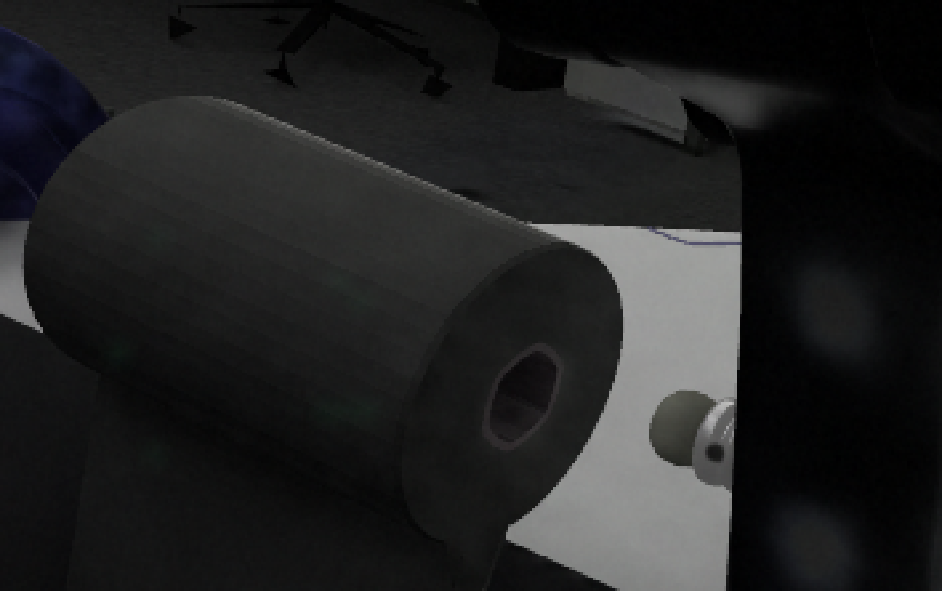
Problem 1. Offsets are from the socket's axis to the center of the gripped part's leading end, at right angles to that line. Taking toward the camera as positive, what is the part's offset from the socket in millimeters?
2 mm
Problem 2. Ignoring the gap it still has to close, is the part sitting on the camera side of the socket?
Yes
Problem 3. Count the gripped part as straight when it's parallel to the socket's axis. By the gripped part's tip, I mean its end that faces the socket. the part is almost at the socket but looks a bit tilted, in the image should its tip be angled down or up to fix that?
its tip should be angled up.
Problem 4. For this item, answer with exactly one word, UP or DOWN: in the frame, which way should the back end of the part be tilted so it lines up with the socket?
DOWN
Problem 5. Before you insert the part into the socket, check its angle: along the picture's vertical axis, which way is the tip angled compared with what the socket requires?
Down
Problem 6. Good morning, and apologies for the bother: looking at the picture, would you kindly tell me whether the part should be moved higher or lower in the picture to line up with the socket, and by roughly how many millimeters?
Lower, by 3 mm
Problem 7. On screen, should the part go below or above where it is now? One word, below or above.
below
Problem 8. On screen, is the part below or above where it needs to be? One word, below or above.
above
